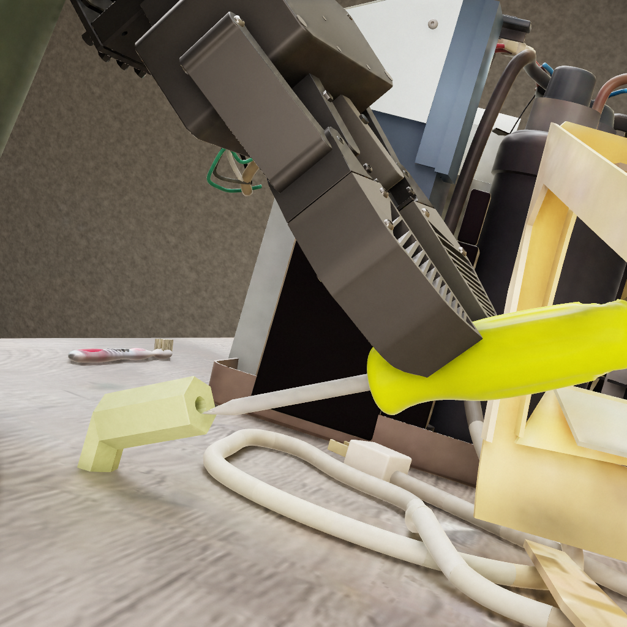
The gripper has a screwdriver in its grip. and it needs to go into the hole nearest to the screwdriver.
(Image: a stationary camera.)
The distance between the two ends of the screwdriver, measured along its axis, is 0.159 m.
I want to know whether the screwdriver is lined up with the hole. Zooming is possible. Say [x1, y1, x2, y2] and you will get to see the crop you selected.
[180, 360, 280, 460]
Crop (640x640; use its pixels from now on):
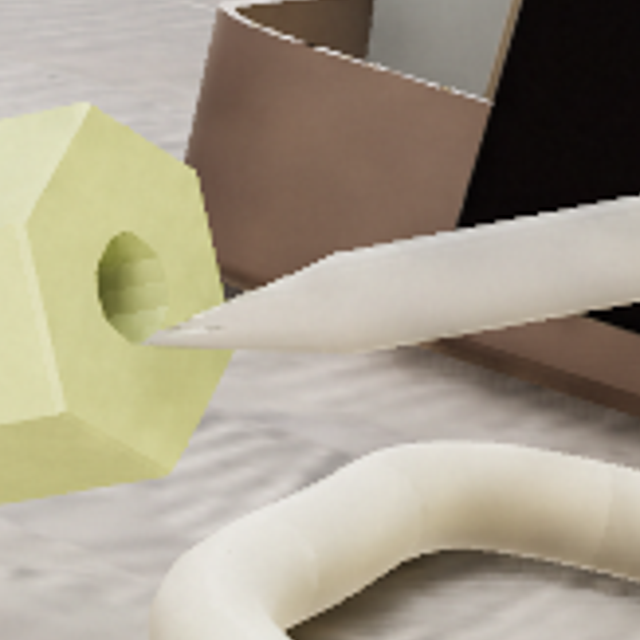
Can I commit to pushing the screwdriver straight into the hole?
Not yet. Move the screwdriver 3.2 mm up in the image. Then push it straight in.
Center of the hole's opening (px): [132, 288]
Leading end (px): [166, 337]
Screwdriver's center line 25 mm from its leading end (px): [540, 266]
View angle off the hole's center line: 57 degrees
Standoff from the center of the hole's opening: 1.5 mm
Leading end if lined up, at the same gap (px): [154, 284]
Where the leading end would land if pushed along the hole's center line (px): [144, 341]
